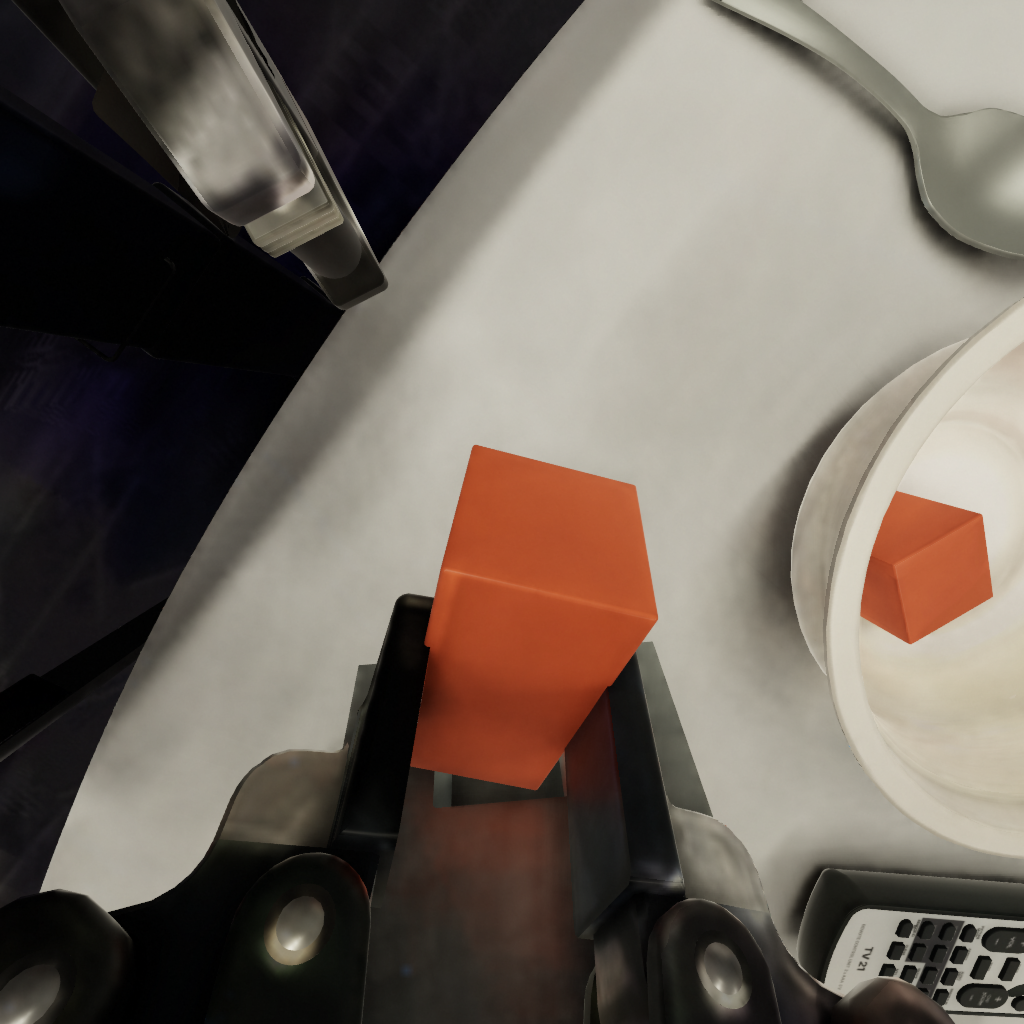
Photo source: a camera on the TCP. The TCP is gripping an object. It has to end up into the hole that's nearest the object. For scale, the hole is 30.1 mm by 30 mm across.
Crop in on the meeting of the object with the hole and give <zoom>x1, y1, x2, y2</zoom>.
<zoom>130, 504, 650, 1024</zoom>
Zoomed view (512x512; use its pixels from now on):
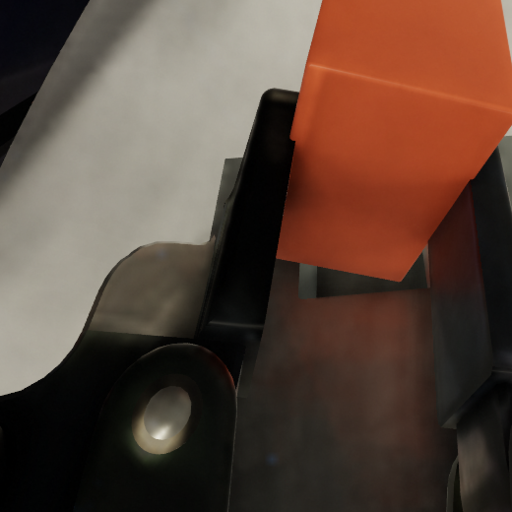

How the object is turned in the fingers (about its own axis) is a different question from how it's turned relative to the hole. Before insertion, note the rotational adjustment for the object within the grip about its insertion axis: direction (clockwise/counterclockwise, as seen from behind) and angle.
Counterclockwise, 3°

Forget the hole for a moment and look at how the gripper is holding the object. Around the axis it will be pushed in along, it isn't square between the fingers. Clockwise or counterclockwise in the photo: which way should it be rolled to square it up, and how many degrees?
counterclockwise, 3 degrees

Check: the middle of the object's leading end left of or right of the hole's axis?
Left

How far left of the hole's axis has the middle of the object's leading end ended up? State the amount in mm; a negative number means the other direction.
+4.7

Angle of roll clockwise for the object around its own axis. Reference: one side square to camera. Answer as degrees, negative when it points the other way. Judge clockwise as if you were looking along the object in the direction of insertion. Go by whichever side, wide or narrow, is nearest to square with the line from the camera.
-13

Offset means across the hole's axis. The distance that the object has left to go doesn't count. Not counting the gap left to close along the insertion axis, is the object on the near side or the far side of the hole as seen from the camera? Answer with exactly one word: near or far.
far

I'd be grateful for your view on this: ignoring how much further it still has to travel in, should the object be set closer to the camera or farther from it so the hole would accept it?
closer

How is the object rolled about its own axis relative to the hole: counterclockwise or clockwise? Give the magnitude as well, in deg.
Clockwise, 9°

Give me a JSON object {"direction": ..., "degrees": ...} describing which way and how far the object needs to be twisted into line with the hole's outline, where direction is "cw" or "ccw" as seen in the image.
{"direction": "ccw", "degrees": 9}

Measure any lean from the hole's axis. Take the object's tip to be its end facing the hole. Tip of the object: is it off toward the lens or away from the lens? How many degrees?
Away from the lens, 5°

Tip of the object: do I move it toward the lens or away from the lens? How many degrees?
Toward the lens, 5°

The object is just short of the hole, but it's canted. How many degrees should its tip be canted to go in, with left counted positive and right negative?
-15°

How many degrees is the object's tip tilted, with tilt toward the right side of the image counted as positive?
-15°
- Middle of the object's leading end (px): (342, 203)
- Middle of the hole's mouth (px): (365, 224)
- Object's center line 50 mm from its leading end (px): (402, 57)
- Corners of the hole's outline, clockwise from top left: (304, 173), (420, 163), (440, 286), (298, 299)
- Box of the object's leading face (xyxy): [262, 136, 406, 283]
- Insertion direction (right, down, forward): [0.04, 0.78, 0.63]
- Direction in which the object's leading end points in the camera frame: [-0.24, 0.73, 0.64]
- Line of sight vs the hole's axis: 28°
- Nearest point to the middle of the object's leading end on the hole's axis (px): (364, 208)
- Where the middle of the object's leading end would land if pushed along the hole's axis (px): (344, 219)
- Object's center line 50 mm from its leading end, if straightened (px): (318, 41)
